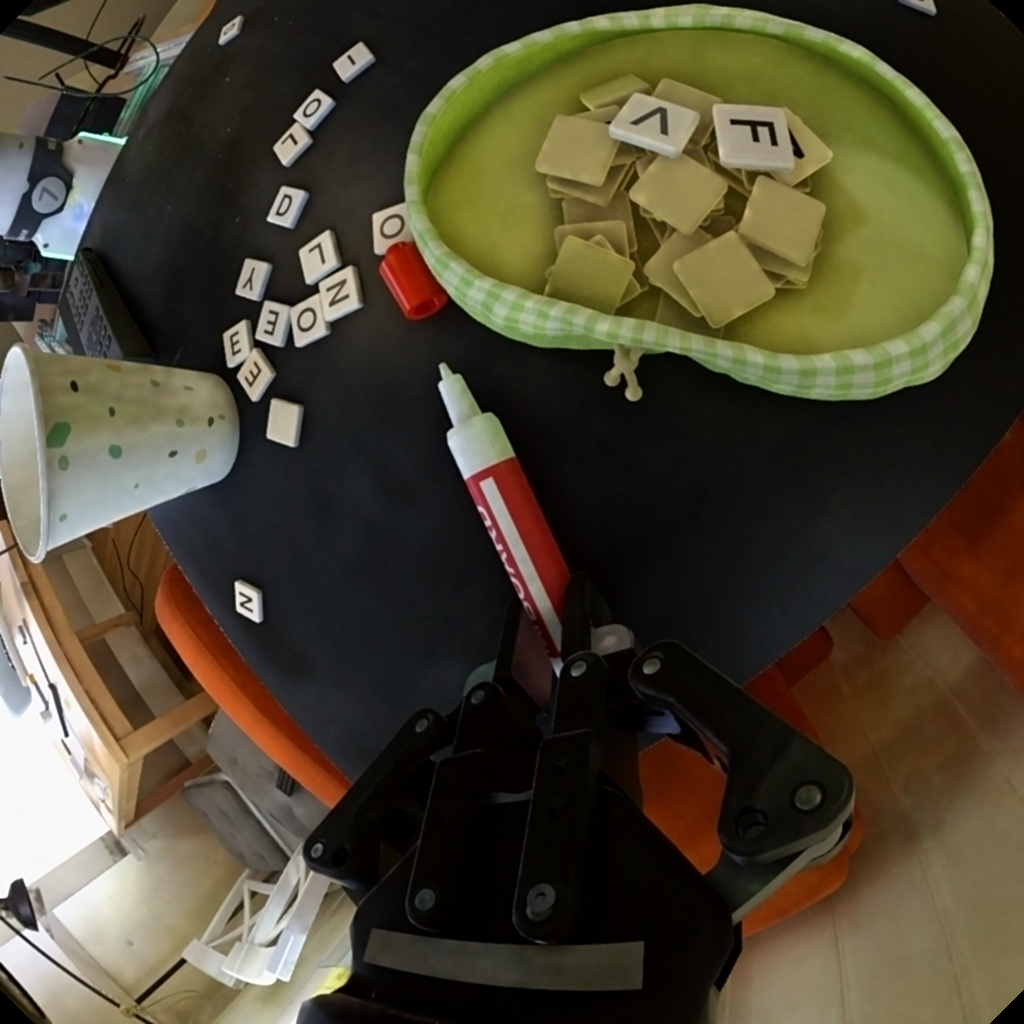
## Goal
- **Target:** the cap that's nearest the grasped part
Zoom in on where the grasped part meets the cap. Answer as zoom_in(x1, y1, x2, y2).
zoom_in(340, 280, 570, 510)
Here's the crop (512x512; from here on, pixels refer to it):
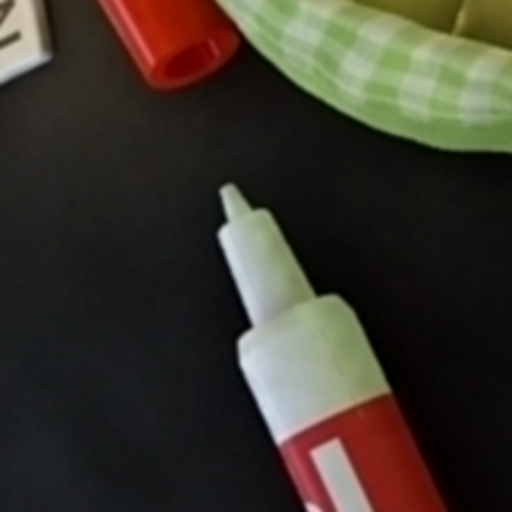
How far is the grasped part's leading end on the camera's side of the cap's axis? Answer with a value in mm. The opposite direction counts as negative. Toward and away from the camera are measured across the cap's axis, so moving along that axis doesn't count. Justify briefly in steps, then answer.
Leading end at (226, 186), cap at (194, 59)
Gap along the axis ≈ 24.2 mm
Pushed straight in, it lands at (159, 56)
Its miss has a component of 19.3 px toward the camera
Scale that way ≈ 2.6 px/mm
Offset = 19.3 / 2.6 = 7.4 mm
Answer: 7.4
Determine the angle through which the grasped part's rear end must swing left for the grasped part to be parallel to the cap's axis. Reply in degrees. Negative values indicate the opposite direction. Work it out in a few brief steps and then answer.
Leading end at (226, 186)
50 mm back along its center line: (369, 494)
If it were straight, that would be at (382, 488)
The difference has a component of 13.9 px left
At about 7.01 px/mm, that's 13.9 / 7.01 = 2.0 mm
Its rear end leans asin(2.0 / 50) = 2° that way, so its leading end points right
Answer: -2
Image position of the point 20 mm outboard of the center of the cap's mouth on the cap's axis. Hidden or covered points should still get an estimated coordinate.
(248, 162)
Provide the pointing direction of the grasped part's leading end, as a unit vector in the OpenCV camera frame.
[-0.42, -0.91, -0.03]
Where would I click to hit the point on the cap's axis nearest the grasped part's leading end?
(260, 185)
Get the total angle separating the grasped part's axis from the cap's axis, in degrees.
2
